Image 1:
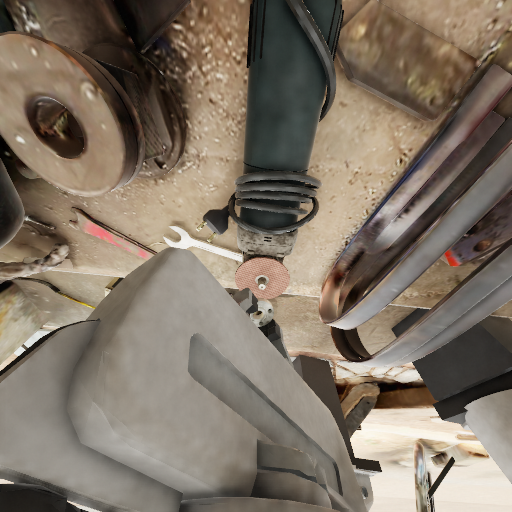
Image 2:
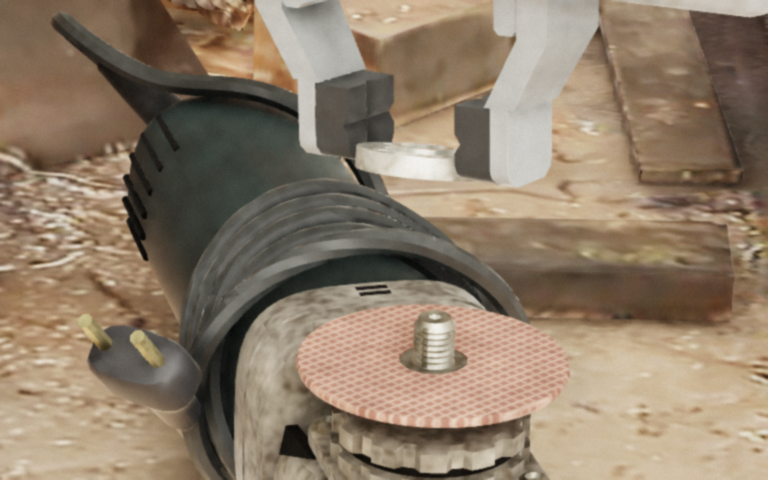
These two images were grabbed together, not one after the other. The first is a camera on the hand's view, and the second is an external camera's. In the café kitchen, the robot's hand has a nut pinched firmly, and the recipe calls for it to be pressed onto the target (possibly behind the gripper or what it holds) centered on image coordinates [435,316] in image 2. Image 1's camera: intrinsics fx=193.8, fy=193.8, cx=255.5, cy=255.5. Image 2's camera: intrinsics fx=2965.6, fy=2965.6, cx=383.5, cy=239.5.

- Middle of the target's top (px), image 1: (262, 286)
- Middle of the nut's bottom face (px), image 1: (257, 310)
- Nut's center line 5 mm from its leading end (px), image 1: (258, 314)
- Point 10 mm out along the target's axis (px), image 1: (262, 293)
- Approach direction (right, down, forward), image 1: [0.04, -0.56, 0.83]
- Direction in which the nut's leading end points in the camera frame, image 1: [-0.12, -0.36, 0.92]
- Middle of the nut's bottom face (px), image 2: (420, 172)
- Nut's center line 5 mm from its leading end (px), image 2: (422, 150)
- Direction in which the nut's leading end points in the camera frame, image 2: [-0.09, 0.99, 0.13]
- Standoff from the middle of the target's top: 35.5 mm
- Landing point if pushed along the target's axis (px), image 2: (415, 315)
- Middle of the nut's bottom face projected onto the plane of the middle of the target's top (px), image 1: (258, 285)

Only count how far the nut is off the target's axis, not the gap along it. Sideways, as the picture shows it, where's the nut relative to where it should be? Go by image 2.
Too far left

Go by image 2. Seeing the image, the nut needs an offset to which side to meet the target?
The right

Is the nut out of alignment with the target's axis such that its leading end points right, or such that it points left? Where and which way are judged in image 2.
Left

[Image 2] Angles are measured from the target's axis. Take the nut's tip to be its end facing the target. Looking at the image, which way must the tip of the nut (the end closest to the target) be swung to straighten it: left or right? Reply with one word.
right

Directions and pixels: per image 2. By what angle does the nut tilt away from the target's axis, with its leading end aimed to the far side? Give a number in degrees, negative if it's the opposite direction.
-15

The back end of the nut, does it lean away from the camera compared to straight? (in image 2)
Yes
